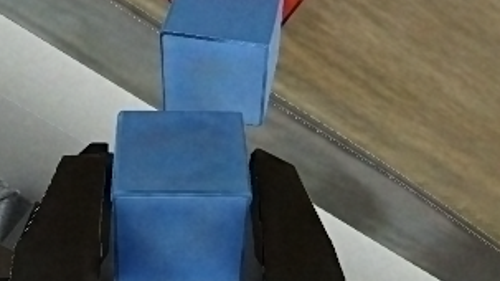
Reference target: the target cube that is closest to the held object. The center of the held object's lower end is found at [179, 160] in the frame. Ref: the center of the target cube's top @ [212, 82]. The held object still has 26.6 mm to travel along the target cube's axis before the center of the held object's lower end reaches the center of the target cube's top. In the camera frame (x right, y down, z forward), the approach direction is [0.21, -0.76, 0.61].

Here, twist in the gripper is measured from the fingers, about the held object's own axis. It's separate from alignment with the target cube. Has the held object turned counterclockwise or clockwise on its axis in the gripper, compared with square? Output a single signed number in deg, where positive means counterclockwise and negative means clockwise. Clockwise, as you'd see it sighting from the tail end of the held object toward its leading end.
0.7

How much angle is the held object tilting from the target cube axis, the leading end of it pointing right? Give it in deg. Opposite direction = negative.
-11.2

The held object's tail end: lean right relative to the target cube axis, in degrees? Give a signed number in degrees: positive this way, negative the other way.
11.2

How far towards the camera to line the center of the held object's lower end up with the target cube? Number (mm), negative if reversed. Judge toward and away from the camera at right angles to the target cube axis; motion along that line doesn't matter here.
2.3

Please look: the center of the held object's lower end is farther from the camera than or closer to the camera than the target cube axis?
farther

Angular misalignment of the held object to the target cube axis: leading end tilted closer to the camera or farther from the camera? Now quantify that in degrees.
13.4° farther

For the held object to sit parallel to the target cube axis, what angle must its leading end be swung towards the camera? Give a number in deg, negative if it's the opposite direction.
13.4

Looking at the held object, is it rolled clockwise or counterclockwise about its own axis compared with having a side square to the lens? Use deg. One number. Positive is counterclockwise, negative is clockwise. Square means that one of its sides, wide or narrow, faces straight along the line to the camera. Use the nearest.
-1.8

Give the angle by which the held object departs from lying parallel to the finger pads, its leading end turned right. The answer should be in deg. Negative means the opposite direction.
0.0

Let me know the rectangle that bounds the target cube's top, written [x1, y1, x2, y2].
[158, 29, 270, 129]

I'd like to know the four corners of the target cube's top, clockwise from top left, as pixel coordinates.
[158, 29], [270, 46], [262, 129], [162, 113]

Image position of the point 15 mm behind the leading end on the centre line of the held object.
[179, 201]

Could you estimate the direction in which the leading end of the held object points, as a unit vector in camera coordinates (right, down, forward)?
[-0.03, -0.65, 0.76]

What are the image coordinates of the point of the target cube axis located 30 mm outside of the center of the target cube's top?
[187, 167]

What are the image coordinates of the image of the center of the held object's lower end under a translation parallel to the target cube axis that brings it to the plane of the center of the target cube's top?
[202, 85]
